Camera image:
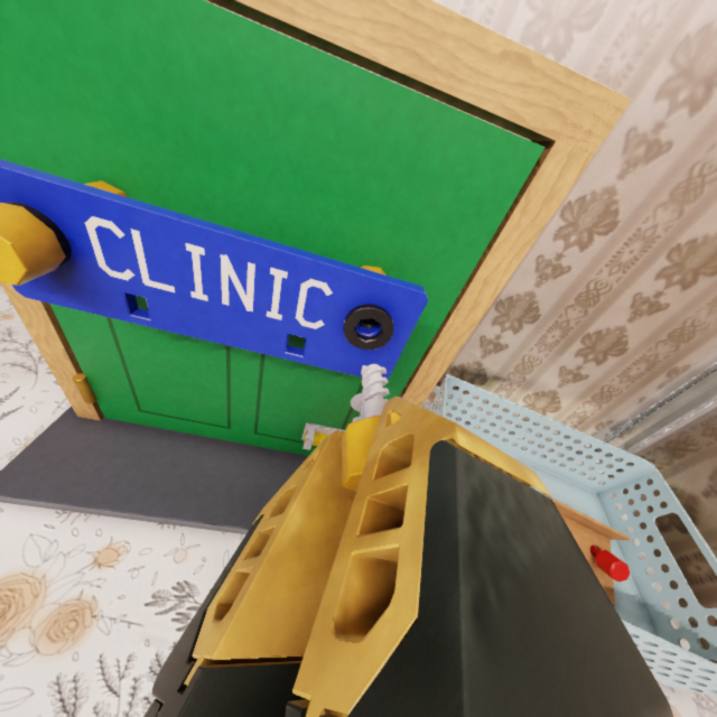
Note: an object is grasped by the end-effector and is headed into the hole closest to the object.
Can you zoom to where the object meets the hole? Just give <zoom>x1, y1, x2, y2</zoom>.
<zoom>270, 300, 450, 480</zoom>
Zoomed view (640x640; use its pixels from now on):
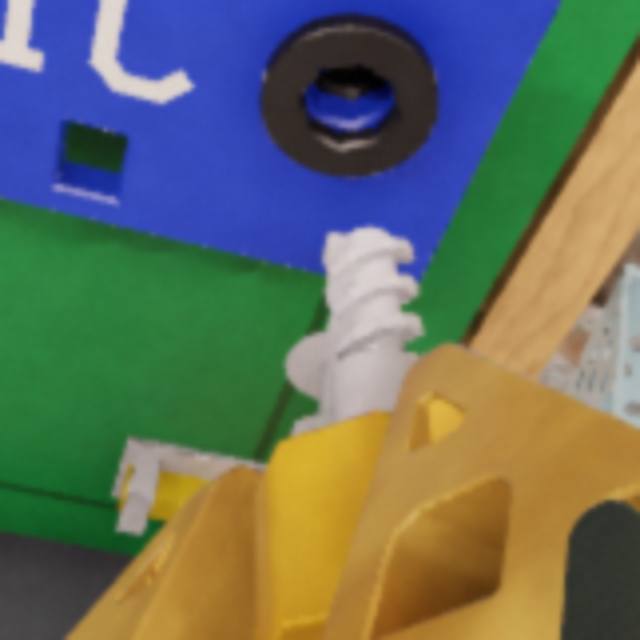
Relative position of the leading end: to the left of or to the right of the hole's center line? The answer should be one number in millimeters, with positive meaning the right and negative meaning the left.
2.2
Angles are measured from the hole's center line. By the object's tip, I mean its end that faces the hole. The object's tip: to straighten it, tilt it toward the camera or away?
Away, by 10°.
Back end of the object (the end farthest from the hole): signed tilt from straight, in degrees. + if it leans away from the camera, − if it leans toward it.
10°
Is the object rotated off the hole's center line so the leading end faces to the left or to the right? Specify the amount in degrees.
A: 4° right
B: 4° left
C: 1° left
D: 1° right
B
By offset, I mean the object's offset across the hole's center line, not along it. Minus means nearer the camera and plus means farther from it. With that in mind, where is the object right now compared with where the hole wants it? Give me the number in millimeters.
+2.4 mm
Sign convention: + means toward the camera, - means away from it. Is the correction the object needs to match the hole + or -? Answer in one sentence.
The correction is +.
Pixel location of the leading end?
(367, 242)
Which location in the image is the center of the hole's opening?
(349, 107)
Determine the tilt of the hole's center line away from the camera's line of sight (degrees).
34°
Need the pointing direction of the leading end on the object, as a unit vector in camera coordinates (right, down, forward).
[-0.04, -0.76, 0.65]
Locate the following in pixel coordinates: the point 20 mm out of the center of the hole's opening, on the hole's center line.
(348, 202)
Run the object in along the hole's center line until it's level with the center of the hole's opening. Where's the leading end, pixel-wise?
(365, 122)
